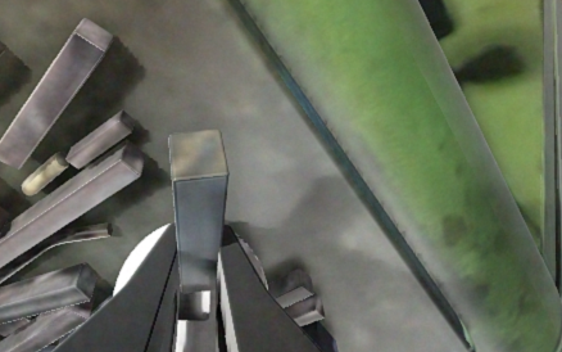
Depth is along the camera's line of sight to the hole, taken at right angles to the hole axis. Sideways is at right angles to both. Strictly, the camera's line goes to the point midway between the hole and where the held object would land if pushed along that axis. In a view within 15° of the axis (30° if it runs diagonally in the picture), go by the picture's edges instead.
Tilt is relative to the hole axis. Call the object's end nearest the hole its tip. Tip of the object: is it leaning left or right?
Left.

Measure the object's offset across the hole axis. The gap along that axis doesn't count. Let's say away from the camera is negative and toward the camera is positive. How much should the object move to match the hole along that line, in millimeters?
+3 mm

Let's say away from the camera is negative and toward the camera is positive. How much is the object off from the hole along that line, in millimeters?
-3 mm

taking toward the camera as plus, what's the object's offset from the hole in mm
-3 mm

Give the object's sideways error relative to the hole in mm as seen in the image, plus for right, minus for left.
+4 mm

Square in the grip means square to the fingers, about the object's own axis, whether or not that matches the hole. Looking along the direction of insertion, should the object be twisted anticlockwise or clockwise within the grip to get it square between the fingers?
clockwise

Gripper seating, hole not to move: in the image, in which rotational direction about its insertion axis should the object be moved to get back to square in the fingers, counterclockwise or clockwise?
Clockwise

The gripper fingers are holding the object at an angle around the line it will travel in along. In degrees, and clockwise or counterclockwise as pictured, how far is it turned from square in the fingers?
9 degrees, counterclockwise

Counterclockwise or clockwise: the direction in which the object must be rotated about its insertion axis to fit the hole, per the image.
clockwise

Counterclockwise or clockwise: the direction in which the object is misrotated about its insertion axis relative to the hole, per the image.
counterclockwise
